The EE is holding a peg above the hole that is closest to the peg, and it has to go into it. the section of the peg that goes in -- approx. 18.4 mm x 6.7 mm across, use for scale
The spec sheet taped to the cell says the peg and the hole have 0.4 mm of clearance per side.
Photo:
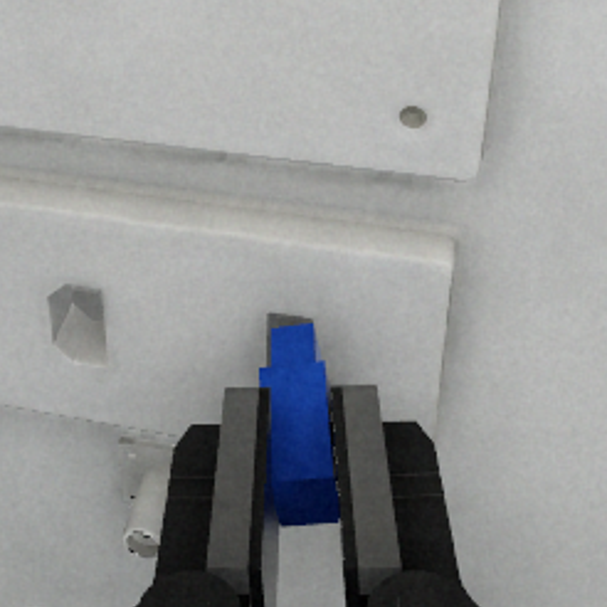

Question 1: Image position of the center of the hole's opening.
x=288, y=358
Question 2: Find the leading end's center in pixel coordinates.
x=302, y=367
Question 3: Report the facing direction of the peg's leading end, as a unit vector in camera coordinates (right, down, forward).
[0.09, -0.52, 0.85]
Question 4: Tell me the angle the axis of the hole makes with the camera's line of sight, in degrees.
46°
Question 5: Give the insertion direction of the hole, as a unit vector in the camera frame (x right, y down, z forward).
[0.26, -0.51, 0.82]
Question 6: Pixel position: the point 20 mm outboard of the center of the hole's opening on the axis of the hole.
x=267, y=452
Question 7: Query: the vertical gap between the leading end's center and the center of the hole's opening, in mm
7 mm
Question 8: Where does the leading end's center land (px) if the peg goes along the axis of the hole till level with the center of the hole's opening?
x=309, y=335
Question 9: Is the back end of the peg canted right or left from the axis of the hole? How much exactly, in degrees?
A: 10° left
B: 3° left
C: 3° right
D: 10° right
D
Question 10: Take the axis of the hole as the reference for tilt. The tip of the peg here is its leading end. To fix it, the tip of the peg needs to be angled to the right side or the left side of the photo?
It needs to be angled to the right side.
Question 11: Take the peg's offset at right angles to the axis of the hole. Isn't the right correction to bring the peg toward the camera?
No
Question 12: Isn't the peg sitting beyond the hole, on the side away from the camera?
No
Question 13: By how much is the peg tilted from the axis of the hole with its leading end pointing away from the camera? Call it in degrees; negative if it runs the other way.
1
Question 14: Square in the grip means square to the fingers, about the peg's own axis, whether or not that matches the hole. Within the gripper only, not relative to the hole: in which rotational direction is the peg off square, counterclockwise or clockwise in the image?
Counterclockwise
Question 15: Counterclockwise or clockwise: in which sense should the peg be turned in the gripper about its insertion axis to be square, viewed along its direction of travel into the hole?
Clockwise
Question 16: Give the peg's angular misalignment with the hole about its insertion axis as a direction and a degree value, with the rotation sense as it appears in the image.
anticlockwise 11 deg
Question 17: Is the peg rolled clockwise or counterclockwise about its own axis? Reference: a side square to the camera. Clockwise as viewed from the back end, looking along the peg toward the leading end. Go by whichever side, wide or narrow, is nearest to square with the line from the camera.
counterclockwise
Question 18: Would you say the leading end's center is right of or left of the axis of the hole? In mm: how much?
right, 2 mm
